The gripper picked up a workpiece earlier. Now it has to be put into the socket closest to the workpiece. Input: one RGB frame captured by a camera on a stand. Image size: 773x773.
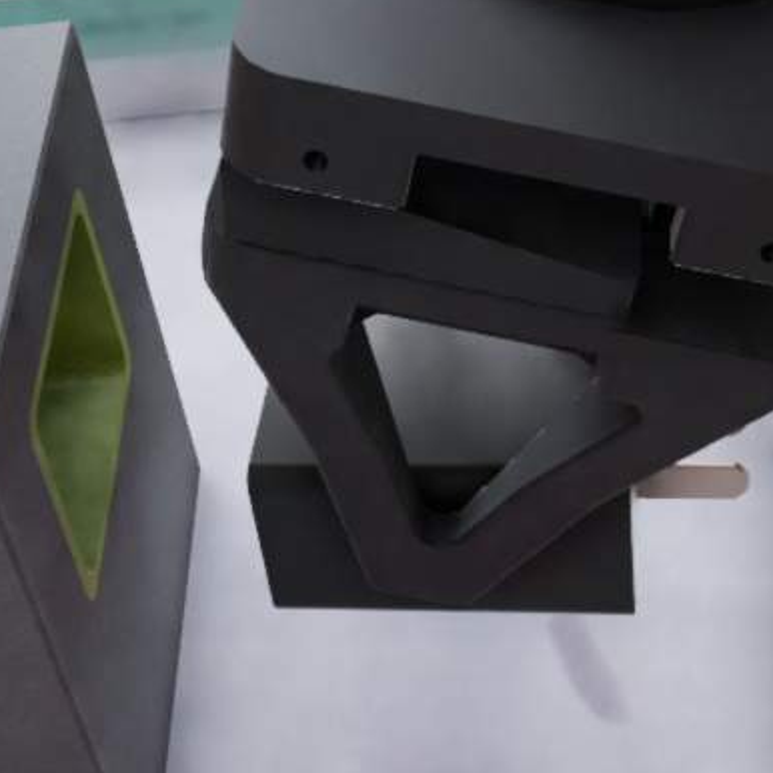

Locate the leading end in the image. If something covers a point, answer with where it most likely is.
(281,448)
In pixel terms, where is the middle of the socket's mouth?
(85,390)
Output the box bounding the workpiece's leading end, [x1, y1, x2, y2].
[242, 284, 314, 618]
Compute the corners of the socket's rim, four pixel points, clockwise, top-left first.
(78,202), (127,362), (92,585), (34,424)
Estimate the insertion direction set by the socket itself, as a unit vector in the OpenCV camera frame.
[-0.99, 0.08, 0.10]
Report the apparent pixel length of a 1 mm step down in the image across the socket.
7.3
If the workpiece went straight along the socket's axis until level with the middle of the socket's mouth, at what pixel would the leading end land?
(125,460)
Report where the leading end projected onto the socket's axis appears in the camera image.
(252,376)
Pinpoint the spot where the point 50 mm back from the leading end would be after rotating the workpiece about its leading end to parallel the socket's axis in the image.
(624,420)
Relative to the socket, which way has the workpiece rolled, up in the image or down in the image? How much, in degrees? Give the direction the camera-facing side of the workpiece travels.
up, 2 deg
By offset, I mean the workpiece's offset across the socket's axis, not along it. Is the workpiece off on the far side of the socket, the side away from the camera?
Yes
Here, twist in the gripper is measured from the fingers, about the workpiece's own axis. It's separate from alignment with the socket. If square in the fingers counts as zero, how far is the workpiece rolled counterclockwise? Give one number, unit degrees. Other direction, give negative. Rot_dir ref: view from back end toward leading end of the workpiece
0
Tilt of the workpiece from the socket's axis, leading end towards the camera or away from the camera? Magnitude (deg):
away, 3 deg
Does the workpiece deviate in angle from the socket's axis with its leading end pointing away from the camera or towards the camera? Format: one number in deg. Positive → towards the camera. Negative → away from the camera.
-3
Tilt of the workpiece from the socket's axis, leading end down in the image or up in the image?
up
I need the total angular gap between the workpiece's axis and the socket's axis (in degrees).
6 deg
